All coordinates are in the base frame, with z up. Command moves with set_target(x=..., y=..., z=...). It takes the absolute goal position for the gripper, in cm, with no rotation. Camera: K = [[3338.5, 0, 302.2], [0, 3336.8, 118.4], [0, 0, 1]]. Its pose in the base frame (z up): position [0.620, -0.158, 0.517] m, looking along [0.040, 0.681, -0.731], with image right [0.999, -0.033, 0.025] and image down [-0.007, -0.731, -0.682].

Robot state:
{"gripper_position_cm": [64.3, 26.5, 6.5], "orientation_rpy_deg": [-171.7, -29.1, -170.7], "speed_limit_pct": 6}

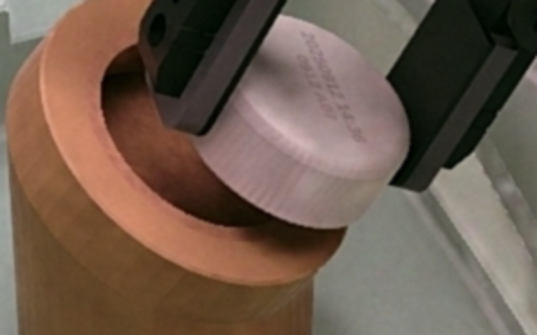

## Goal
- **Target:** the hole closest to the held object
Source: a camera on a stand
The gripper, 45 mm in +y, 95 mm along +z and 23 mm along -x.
set_target(x=62.0, y=31.0, z=16.0)
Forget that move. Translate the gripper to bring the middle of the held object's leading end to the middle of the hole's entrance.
set_target(x=62.9, y=26.8, z=6.6)
